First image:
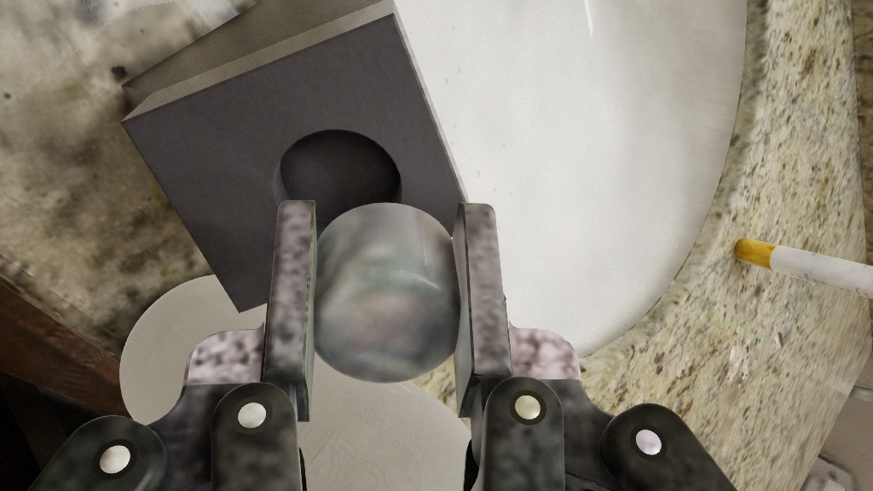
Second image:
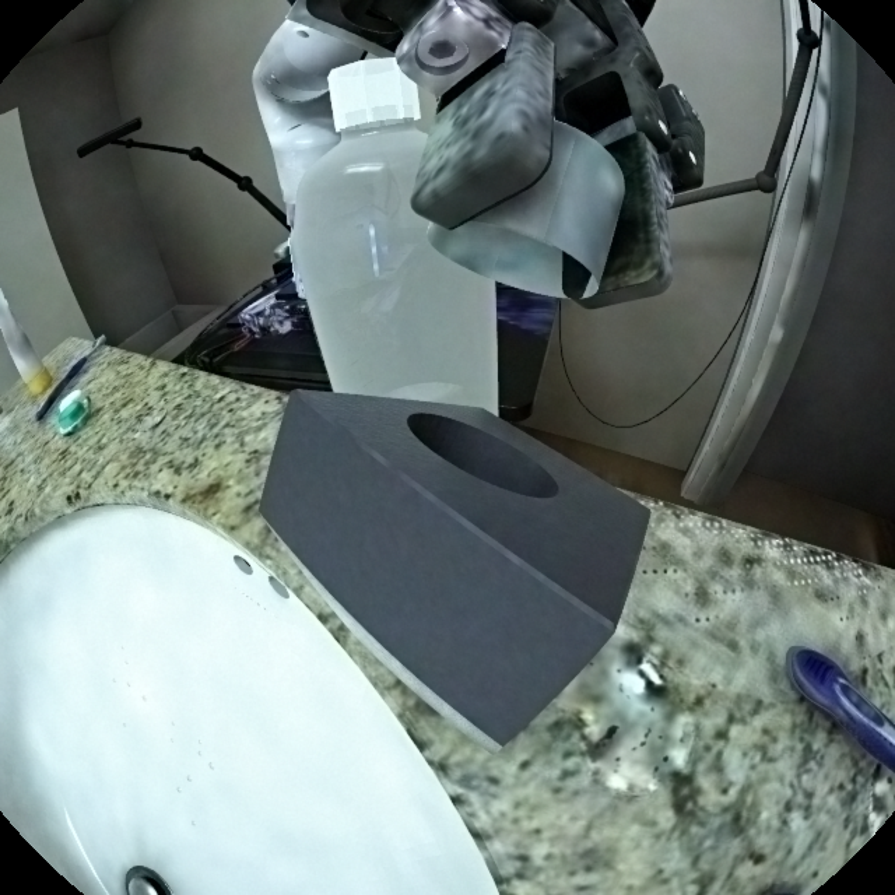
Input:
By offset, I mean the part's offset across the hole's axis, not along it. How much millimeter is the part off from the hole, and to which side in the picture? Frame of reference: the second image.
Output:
10 mm to the left
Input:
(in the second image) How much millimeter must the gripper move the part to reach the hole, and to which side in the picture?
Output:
10 mm to the right
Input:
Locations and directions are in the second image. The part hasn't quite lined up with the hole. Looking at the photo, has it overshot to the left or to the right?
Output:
It has overshot to the left.
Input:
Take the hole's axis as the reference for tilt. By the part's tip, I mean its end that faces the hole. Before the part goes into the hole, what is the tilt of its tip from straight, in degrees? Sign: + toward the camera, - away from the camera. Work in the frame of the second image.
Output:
+6°
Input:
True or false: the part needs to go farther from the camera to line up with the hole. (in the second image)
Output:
True
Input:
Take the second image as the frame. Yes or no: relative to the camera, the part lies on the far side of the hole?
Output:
No
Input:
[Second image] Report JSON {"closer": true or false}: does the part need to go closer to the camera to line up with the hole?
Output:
{"closer": false}
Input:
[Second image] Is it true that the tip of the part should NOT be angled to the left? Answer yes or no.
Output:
no
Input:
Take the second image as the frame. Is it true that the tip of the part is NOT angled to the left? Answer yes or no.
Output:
yes
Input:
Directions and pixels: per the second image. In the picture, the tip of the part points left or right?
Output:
right
